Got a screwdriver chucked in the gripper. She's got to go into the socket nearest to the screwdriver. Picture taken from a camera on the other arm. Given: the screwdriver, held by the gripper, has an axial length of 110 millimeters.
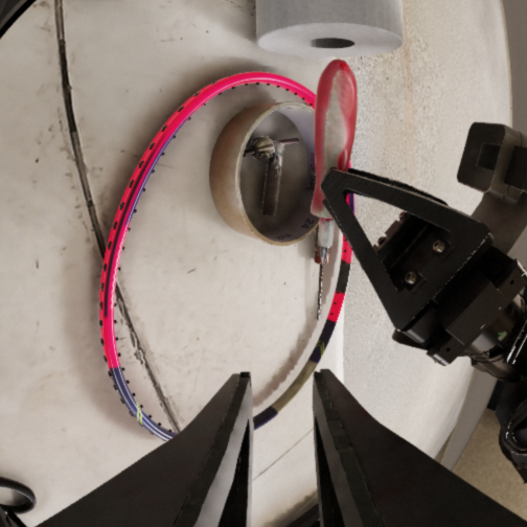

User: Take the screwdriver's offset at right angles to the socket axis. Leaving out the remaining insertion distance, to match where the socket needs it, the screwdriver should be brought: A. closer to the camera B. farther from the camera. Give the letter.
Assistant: B
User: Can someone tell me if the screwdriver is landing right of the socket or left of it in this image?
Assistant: It's landing right of it.
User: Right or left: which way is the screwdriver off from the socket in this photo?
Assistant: It's off to the right.
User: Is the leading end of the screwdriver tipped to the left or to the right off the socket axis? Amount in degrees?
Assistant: right, 4.1°
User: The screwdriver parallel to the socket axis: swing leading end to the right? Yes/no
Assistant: no
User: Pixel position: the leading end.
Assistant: (338, 60)
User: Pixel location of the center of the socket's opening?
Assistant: (330, 43)
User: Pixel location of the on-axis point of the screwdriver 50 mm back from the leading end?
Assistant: (332, 158)
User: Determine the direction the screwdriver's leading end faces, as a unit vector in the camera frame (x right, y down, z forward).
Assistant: [0.05, -0.92, -0.39]
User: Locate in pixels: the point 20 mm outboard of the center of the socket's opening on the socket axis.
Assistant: (331, 78)
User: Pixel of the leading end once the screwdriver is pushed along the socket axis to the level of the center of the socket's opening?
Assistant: (338, 36)
